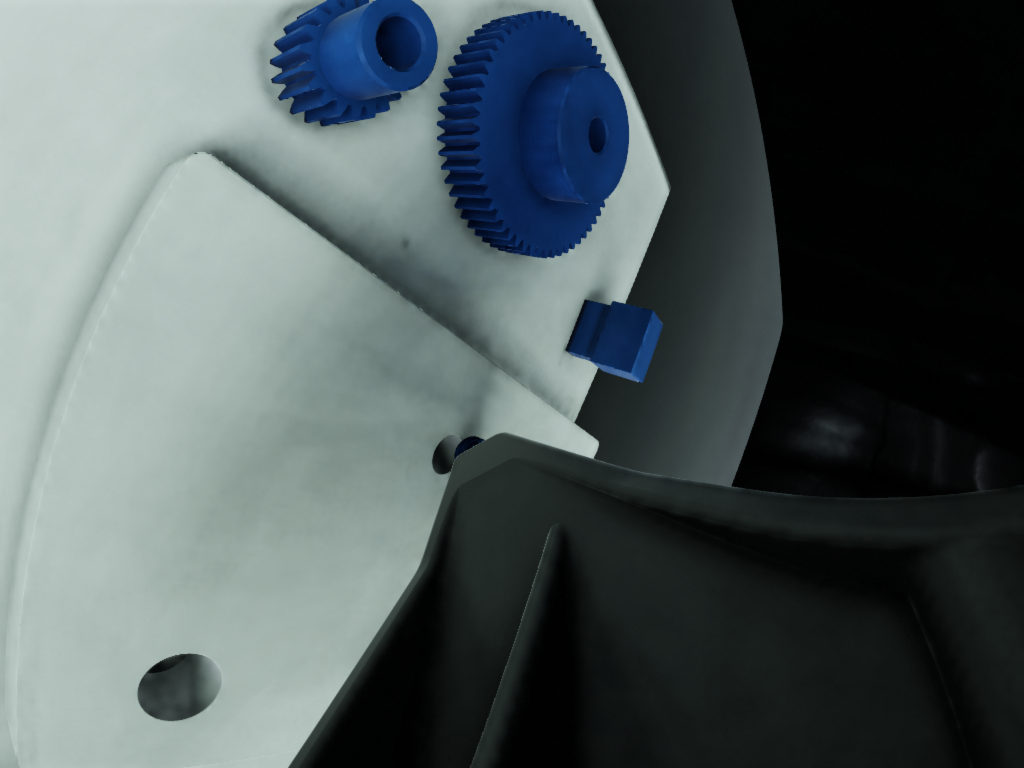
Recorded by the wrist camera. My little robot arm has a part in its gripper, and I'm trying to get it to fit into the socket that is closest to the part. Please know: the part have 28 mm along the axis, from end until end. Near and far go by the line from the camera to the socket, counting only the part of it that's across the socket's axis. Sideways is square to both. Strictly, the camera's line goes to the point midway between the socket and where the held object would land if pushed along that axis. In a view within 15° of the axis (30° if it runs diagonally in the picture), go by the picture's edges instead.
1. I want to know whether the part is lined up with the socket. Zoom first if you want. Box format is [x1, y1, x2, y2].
[410, 390, 510, 490]
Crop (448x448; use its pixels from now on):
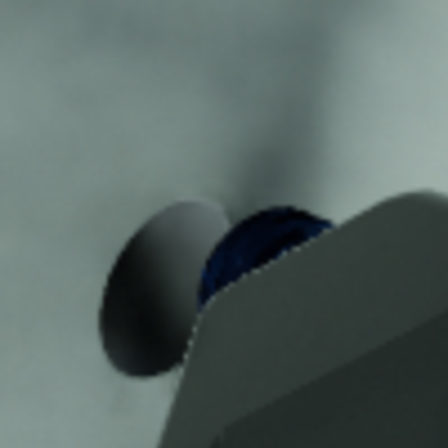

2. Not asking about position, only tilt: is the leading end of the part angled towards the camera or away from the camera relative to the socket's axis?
Away

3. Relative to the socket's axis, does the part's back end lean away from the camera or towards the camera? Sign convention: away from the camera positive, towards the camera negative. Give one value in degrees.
-25

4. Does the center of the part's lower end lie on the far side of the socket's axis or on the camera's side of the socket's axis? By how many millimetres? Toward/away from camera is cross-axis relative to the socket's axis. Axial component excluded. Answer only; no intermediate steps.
Far side, 3.9 mm

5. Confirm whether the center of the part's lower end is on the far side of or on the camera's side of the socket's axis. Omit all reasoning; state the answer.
Far side
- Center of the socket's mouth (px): (170, 290)
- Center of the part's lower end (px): (268, 285)
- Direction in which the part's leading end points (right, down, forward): [-0.52, -0.11, 0.85]
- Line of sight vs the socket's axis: 53°
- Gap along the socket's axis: 2.3 mm
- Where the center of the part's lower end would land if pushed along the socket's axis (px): (235, 268)
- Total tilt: 25°
